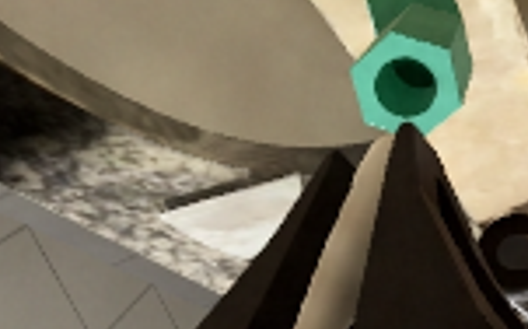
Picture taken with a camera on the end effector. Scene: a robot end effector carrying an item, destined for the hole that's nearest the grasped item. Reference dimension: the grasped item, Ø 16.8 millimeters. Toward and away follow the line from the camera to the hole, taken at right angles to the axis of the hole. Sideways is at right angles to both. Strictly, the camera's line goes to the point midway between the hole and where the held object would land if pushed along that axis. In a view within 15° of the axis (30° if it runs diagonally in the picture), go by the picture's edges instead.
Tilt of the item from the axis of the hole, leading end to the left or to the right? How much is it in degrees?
1° right
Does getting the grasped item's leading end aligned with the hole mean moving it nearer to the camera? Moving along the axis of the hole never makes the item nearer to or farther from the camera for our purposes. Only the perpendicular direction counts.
Yes
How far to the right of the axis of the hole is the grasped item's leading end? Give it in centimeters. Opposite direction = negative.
+0.76
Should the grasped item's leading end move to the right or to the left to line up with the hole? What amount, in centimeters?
0.76 cm left
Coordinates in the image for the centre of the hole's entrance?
[405, 87]
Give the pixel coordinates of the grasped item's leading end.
[399, 164]
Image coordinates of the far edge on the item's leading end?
[386, 191]
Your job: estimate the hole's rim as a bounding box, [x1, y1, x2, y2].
[374, 57, 436, 117]
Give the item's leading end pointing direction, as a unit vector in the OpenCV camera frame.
[0.23, -0.34, 0.91]
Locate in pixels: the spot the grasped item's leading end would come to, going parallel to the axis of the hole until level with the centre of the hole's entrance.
[420, 116]
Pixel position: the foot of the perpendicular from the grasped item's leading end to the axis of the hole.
[381, 131]
